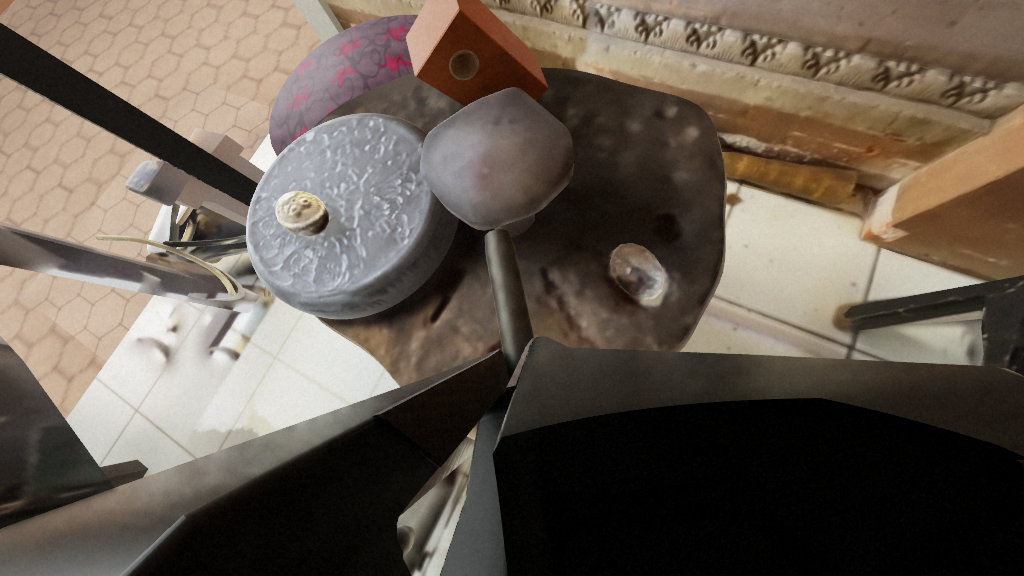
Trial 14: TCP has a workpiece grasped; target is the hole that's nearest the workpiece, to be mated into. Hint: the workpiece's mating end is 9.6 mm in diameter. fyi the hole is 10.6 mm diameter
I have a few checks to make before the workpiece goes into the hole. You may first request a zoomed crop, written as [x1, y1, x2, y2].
[250, 20, 620, 390]
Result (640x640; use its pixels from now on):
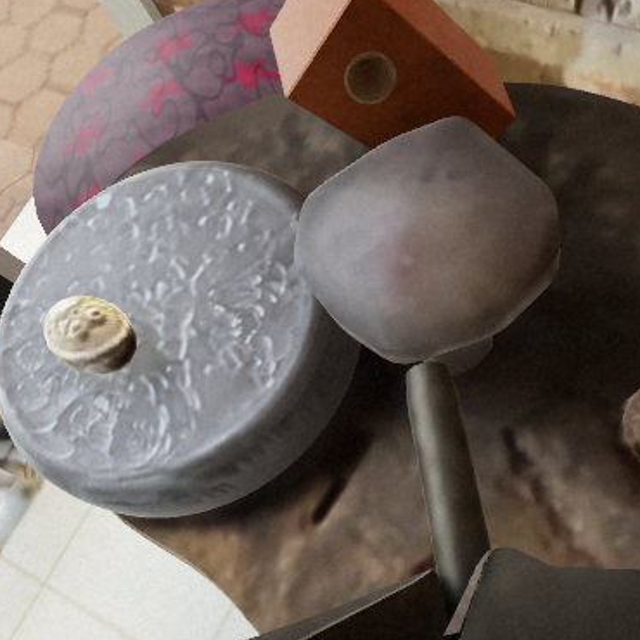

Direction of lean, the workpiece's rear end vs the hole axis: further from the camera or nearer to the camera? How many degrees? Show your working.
Leading end at (427, 373)
30 mm back along its center line: (456, 523)
If it were straight, that would be at (470, 522)
The difference has a component of 1.8 px nearer to the camera
At about 1.12 px/mm, that's 1.8 / 1.12 = 1.6 mm
Its rear end leans asin(1.6 / 30) = 3° that way, so its leading end points further from the camera
Answer: Nearer, 3°

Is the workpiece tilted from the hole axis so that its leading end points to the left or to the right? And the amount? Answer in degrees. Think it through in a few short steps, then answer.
Leading end at (427, 373)
30 mm back along its center line: (456, 523)
If it were straight, that would be at (470, 522)
The difference has a component of 12.6 px to the left
At about 5.74 px/mm, that's 12.6 / 5.74 = 2.2 mm
Its rear end leans asin(2.2 / 30) = 4° that way, so its leading end points to the right
Answer: Right, 4°

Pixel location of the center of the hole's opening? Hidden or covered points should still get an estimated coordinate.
(370, 79)

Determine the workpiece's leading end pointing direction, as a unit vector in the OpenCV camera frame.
[-0.19, -0.92, 0.34]

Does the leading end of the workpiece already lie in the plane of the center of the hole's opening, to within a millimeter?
No

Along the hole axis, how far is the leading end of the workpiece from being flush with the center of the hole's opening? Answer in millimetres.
76.7 mm

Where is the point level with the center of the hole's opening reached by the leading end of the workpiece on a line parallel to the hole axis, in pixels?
(345, 86)
